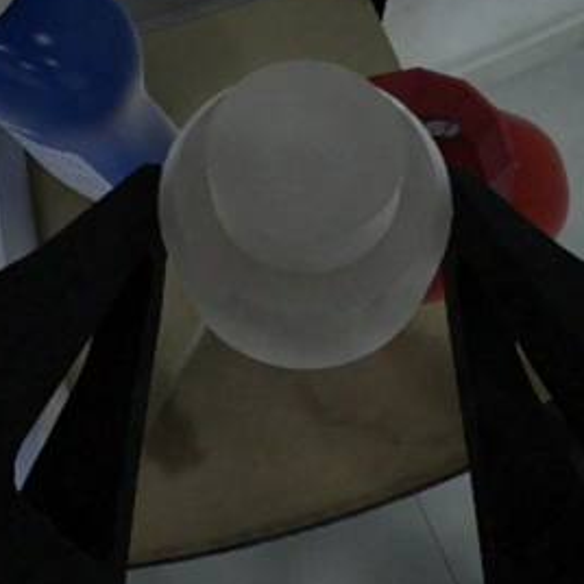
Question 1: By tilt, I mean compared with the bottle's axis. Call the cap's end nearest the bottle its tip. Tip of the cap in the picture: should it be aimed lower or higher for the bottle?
higher
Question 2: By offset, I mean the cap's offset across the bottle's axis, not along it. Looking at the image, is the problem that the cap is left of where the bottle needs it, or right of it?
It's left of it.
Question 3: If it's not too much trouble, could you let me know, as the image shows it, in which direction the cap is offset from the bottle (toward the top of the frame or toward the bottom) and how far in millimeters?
Toward the bottom of the frame, 17 mm
